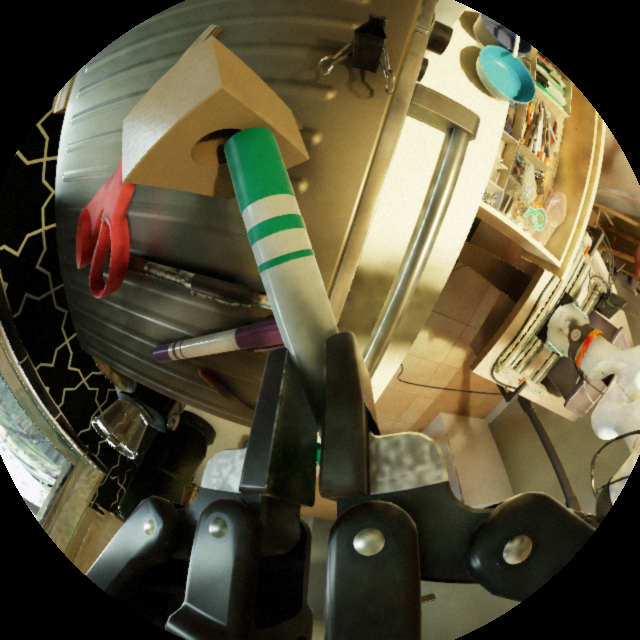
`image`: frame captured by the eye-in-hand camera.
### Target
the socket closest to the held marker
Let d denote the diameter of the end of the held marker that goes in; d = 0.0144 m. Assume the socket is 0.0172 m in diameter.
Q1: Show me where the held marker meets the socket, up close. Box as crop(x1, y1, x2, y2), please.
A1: crop(140, 100, 380, 340)
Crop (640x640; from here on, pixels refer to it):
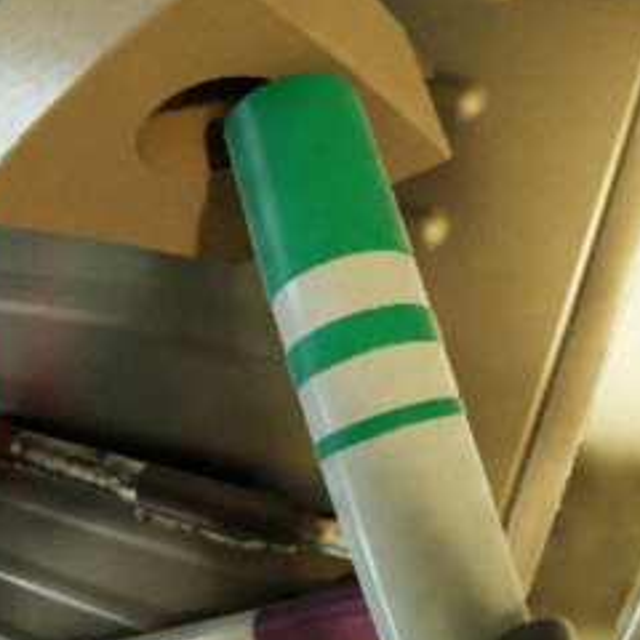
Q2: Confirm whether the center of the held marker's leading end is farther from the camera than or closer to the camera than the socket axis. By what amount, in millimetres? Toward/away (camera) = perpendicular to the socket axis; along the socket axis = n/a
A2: 0.9 mm farther
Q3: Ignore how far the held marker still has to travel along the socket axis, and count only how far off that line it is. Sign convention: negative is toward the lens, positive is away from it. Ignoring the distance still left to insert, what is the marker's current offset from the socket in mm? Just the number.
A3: 0.9
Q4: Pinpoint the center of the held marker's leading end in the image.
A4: [291, 114]
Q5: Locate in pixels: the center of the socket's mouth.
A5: [217, 129]
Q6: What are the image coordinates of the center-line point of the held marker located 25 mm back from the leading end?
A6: [352, 314]
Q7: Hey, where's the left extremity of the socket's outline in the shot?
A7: [138, 157]
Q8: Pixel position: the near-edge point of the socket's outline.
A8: [200, 82]
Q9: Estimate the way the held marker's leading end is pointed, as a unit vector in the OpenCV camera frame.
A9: [-0.31, -0.94, -0.16]
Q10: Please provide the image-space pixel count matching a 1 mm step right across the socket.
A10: 9.7
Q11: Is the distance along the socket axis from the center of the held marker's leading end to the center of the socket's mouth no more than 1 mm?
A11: Yes
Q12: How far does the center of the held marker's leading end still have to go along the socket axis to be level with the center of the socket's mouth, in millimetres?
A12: 0.3 mm
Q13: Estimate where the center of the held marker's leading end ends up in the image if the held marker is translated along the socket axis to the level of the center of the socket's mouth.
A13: [290, 112]
